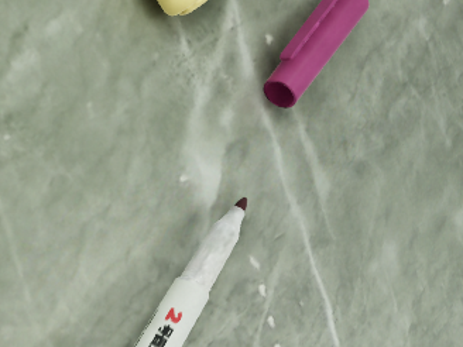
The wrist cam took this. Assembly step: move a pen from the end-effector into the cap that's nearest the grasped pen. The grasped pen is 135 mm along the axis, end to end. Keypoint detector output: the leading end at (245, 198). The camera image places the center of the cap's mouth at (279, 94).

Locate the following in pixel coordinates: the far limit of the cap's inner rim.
(273, 102)
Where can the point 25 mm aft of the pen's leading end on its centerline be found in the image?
(208, 261)
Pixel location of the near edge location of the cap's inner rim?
(285, 85)
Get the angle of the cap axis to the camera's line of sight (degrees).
54
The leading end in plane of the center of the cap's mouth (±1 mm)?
No
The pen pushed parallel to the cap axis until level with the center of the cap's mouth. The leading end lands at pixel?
(306, 115)
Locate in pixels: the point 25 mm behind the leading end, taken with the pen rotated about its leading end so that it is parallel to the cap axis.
(196, 264)
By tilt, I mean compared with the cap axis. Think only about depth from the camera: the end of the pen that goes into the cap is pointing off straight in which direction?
Away from the camera
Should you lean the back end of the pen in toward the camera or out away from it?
away
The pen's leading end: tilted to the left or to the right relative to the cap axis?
Left
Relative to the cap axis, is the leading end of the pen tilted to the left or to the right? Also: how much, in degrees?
4° left
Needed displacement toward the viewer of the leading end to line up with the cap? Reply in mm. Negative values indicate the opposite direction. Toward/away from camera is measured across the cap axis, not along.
1.1
